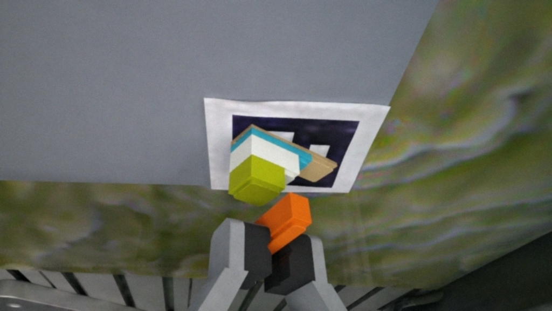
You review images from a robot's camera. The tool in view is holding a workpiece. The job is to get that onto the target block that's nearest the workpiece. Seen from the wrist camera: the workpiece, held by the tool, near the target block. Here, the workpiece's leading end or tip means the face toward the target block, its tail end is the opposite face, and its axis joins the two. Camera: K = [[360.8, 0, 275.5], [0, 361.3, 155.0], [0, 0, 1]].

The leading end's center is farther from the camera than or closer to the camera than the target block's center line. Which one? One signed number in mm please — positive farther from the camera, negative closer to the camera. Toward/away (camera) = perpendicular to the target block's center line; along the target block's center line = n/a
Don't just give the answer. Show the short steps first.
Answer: Leading end at [272, 217], target block at [256, 195]
Gap along the axis ≈ 10.0 mm
Pushed straight on, it lands at [271, 193]
Its miss has a component of 2.5 px closer to the camera
Scale that way ≈ 1.33 px/mm
Offset = 2.5 / 1.33 = 1.9 mm
Answer: -1.9
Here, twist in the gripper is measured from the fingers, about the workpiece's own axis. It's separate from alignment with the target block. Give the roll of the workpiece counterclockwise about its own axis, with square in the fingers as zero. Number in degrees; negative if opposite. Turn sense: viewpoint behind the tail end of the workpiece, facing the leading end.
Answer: -6
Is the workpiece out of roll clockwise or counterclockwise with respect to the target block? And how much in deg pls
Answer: counterclockwise, 3 deg
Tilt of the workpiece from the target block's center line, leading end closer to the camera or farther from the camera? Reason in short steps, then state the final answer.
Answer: Leading end at [272, 217]
10 mm back along its center line: [274, 242]
If it were straight, that would be at [272, 244]
The difference has a component of 1.0 px closer to the camera
At about 1.15 px/mm, that's 1.0 / 1.15 = 0.9 mm
Its tail end leans asin(0.9 / 10) = 5° that way, so its leading end points farther from the camera
Answer: farther
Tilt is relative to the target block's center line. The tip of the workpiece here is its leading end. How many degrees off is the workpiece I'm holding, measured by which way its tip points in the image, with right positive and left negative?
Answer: -3°
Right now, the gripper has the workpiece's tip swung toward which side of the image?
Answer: Left
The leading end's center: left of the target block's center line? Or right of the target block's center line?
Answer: right
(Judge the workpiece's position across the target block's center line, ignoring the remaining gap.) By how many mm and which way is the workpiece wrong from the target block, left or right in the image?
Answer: 5.7 mm right
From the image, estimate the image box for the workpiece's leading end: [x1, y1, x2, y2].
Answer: [240, 191, 308, 239]
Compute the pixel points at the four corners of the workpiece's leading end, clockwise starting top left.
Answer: [240, 234], [289, 191], [308, 198], [257, 239]
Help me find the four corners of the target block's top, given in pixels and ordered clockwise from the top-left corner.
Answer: [231, 197], [251, 182], [282, 193], [260, 207]
